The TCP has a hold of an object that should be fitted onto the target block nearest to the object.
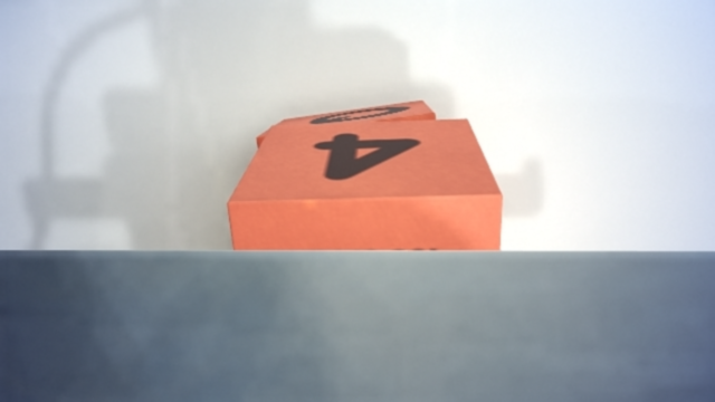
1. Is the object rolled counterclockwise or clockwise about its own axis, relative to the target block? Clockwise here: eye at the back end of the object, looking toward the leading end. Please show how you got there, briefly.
Across its leading end, its midline runs from [280, 214] to [465, 209]
Matched to the target block, that would run from [281, 222] to [465, 199]
So it's rolled about 6° clockwise
Answer: Clockwise
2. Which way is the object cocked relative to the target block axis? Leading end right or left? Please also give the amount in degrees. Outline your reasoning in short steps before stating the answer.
Leading end at [372, 211]
20 mm back along its center line: [371, 246]
If it were straight, that would be at [371, 232]
The difference has a component of 0.1 px left
At about 4.26 px/mm, that's 0.1 / 4.26 = 0.0 mm
Its back end leans asin(0.0 / 20) = 0° that way
Answer: 0°
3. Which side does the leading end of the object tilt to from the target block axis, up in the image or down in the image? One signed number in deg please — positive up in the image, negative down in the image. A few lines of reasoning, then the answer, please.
Leading end at [372, 211]
20 mm back along its center line: [371, 246]
If it were straight, that would be at [371, 232]
The difference has a component of 14.4 px down in the image
At about 4.09 px/mm, that's 14.4 / 4.09 = 3.5 mm
Its back end leans asin(3.5 / 20) = 10° that way, so its leading end points up in the image
Answer: 10
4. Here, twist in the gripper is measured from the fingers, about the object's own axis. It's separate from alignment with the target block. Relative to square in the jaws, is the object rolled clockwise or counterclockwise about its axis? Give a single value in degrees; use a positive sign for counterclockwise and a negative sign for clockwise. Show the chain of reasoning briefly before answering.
Across its leading end, its midline runs from [280, 214] to [465, 209]
Square in the fingers, that would run from [279, 211] to [465, 211]
So it's rolled about 2° counterclockwise
Answer: 2
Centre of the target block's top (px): [357, 211]
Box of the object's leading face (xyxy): [270, 118, 468, 293]
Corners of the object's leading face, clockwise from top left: [270, 124], [468, 118], [463, 289], [288, 293]
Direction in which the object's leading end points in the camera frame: [0.04, -0.39, 0.92]
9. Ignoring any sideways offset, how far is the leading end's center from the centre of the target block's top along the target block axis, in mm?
Can't tell exactly from nearly end-on: probably 6 to 24 mm. A look from the side would help.
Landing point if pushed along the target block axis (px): [372, 204]
